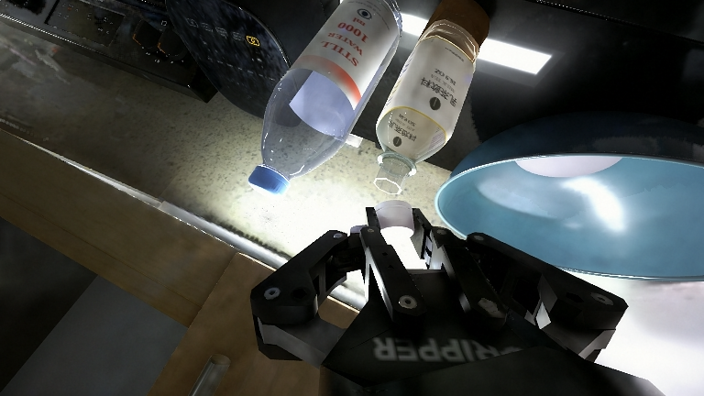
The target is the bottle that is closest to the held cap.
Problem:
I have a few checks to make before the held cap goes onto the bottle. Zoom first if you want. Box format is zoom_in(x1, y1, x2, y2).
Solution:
zoom_in(350, 150, 450, 250)
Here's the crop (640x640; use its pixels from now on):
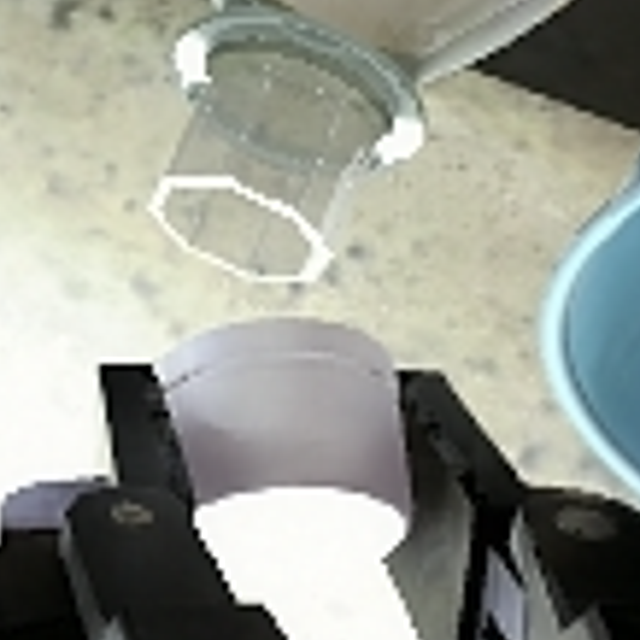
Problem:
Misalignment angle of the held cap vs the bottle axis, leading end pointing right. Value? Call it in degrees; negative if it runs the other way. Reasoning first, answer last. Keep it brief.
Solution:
Leading end at (269,381)
10 mm back along its center line: (276,457)
If it were straight, that would be at (239,456)
The difference has a component of 34.4 px right
At about 8.79 px/mm, that's 34.4 / 8.79 = 3.9 mm
Its back end leans asin(3.9 / 10) = 23° that way, so its leading end points left
Final answer: -23
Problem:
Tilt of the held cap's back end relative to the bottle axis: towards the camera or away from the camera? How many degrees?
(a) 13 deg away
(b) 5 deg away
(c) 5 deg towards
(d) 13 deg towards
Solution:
d
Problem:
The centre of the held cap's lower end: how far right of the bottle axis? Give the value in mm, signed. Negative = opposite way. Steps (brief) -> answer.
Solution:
Leading end at (269,381), bottle at (237,231)
Gap along the axis ≈ 15.5 mm
Pushed straight on, it lands at (313,271)
Its miss has a component of 85.9 px right
Scale that way ≈ 8.27 px/mm
Offset = 85.9 / 8.27 = 10.4 mm
Final answer: 10.4
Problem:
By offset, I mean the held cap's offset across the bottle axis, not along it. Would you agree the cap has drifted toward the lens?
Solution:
No
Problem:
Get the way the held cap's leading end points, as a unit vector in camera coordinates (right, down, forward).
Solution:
[0.01, -0.84, 0.54]
